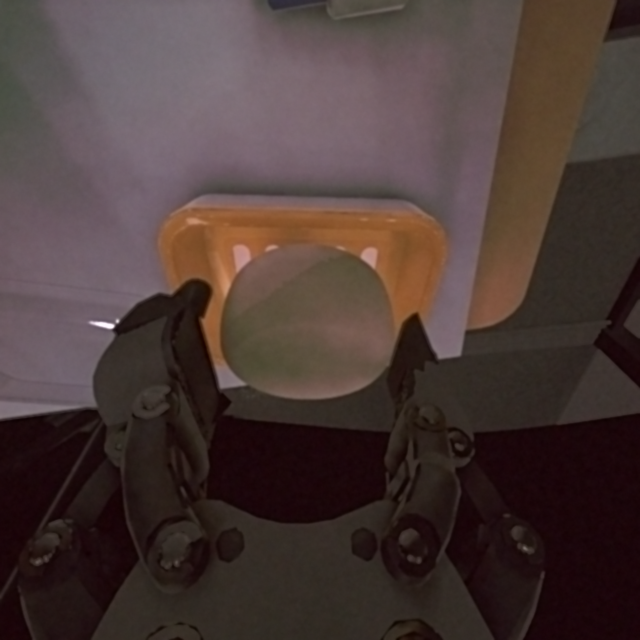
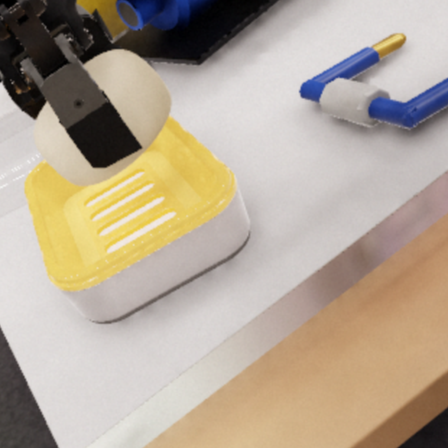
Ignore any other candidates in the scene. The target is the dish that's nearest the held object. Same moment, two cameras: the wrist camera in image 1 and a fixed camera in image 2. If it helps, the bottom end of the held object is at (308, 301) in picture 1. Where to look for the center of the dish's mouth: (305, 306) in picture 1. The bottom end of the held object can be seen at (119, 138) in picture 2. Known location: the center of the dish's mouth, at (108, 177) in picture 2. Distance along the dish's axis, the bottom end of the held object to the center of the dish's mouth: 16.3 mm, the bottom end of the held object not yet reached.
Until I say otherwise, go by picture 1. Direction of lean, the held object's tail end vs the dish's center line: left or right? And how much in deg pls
Left, 1 degree
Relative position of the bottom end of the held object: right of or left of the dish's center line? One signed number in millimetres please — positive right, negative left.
1.4
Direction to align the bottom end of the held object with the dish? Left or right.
Left
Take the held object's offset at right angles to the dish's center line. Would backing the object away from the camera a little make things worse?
No
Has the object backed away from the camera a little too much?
No
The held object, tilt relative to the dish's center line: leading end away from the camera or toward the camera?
Toward
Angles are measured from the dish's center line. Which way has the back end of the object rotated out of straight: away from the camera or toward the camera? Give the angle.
Away from the camera, 13°
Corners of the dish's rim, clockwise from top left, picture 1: (161, 224), (445, 231), (405, 362), (201, 362)
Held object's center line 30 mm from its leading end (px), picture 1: (307, 361)
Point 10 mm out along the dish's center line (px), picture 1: (305, 318)
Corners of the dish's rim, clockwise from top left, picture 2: (26, 172), (143, 101), (229, 183), (60, 281)
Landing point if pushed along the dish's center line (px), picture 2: (134, 163)
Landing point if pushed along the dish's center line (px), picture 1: (308, 281)
